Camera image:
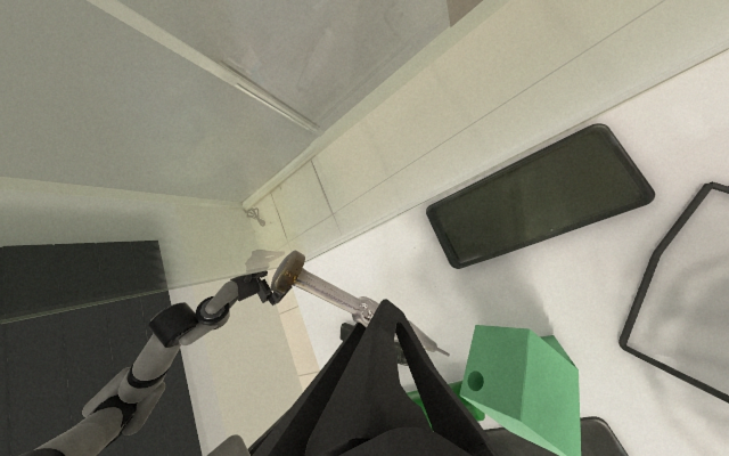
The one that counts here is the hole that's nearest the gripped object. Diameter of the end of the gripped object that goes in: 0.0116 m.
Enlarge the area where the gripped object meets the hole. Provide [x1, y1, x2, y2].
[380, 300, 500, 420]
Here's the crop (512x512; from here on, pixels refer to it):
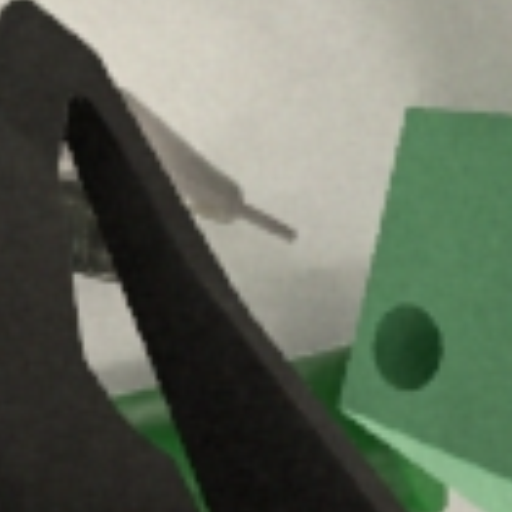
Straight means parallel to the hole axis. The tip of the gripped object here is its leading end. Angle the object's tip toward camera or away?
toward
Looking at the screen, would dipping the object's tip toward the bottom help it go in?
Yes
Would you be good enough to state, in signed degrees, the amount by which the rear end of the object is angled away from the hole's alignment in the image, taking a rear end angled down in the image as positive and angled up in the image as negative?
+6°
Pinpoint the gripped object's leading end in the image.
(290, 234)
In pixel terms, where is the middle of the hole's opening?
(406, 346)
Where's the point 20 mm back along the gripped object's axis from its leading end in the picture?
(216, 196)
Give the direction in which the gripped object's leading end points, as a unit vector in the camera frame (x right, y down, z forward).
[0.72, 0.54, 0.43]
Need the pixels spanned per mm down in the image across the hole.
6.5
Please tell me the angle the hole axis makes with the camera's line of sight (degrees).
42
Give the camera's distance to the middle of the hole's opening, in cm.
19.9 cm
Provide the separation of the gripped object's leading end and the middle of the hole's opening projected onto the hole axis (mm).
29
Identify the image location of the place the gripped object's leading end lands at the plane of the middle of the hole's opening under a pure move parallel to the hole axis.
(415, 328)
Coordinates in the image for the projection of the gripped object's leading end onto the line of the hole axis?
(280, 252)
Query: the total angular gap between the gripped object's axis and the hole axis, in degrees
17
